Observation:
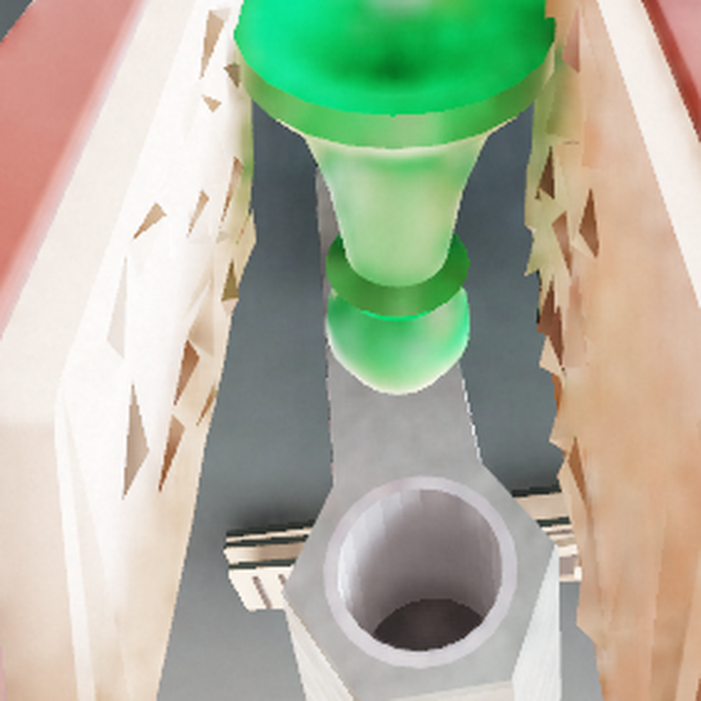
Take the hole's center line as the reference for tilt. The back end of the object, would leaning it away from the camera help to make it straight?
No
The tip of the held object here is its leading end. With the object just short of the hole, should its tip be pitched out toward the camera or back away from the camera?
Back away from the camera
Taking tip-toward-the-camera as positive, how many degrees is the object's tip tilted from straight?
3 degrees
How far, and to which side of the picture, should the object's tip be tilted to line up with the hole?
4° to the right
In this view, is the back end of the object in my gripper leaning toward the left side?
No
